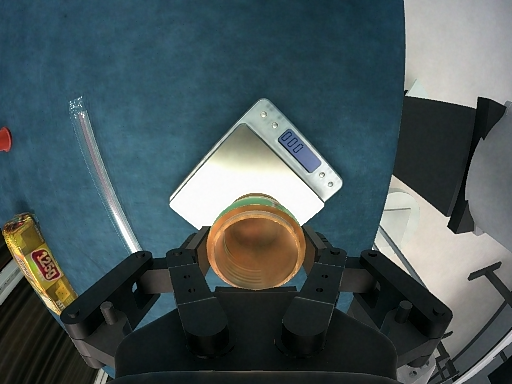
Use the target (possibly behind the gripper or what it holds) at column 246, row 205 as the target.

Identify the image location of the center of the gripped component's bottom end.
(256, 222)
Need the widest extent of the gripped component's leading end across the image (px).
63 px
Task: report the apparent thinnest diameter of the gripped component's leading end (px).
58 px
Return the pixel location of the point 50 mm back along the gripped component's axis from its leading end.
(256, 255)
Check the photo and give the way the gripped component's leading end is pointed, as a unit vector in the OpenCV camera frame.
[0.00, -0.25, 0.97]
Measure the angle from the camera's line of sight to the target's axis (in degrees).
28°
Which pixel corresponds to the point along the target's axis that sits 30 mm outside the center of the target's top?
(245, 225)
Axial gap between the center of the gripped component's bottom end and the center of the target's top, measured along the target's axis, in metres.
0.0199 m
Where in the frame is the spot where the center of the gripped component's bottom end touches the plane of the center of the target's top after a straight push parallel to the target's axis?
(255, 210)
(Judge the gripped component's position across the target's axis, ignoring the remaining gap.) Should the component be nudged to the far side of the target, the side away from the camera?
No
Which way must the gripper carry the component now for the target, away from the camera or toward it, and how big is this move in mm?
Toward the camera, 3.8 mm.
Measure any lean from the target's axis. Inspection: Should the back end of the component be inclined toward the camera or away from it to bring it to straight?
The back end should be inclined 10° away from the camera.
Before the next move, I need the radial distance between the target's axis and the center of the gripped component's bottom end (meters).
0.0090 m
